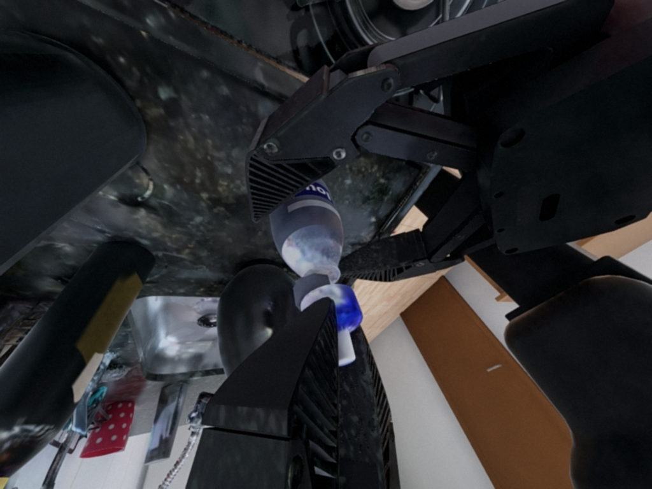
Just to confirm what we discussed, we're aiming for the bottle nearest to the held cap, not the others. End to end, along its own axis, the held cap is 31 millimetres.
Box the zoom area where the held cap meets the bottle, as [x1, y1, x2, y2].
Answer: [270, 230, 410, 370]
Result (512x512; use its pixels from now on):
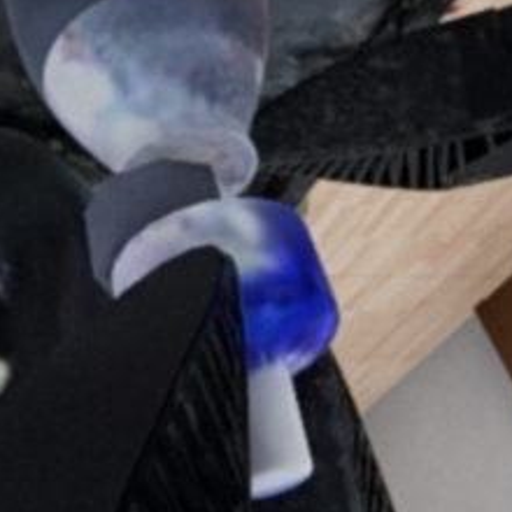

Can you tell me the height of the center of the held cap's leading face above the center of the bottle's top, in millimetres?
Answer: 5 mm

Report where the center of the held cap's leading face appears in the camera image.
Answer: (211, 258)

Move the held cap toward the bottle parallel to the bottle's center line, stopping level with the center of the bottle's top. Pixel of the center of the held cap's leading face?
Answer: (202, 228)

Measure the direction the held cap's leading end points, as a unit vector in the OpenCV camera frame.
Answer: [-0.23, -0.66, 0.71]

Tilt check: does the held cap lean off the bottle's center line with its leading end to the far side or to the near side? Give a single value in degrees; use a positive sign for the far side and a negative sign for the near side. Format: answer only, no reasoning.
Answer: 0

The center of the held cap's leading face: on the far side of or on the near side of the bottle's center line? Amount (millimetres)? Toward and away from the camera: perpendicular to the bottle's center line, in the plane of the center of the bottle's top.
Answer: near side, 7 mm

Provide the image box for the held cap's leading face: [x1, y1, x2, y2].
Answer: [110, 194, 307, 312]

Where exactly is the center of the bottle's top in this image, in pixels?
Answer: (171, 263)

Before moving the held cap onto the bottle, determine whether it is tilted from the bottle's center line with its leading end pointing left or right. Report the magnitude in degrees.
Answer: 0 degrees
